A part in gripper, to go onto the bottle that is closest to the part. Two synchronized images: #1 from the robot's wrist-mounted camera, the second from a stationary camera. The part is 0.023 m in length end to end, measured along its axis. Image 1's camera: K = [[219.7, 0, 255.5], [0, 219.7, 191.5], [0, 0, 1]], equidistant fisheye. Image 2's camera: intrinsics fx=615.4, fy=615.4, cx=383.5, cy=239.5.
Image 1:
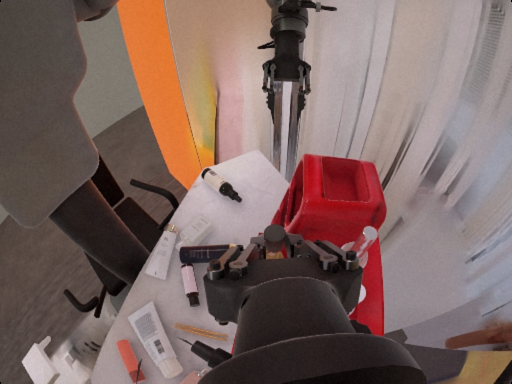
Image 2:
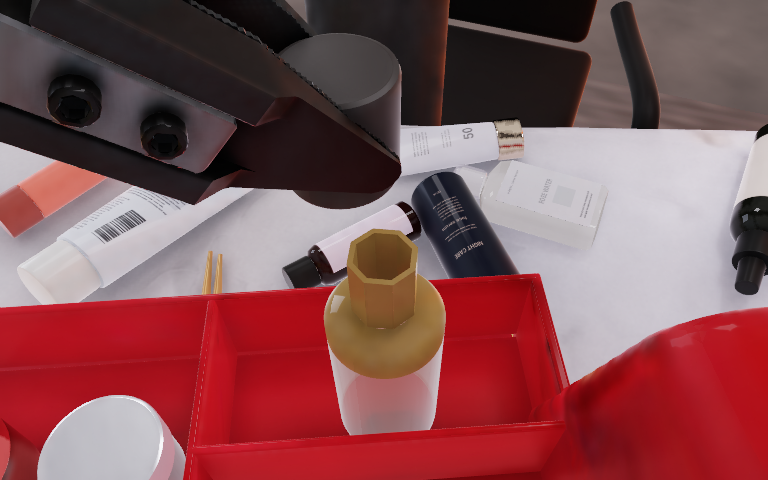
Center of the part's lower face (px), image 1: (274, 243)
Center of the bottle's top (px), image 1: (271, 250)
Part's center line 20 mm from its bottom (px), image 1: (274, 234)
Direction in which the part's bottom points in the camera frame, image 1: [0.06, 0.67, 0.74]
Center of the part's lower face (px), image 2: (342, 169)
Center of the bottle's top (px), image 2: (382, 255)
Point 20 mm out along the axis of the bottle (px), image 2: (379, 198)
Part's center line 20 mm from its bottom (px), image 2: (335, 82)
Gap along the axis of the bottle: 33 mm
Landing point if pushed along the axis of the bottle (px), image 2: (352, 270)
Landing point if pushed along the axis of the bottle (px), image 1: (273, 256)
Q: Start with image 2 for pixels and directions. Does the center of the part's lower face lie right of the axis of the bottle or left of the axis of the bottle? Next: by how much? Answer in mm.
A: Left, 7 mm
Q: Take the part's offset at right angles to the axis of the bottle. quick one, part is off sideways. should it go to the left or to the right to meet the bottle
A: to the right
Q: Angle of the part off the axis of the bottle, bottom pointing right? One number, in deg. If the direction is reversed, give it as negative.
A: -1
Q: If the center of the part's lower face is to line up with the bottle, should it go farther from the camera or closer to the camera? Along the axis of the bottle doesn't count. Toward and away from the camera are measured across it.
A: Farther
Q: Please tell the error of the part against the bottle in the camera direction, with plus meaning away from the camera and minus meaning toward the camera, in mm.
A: -4 mm
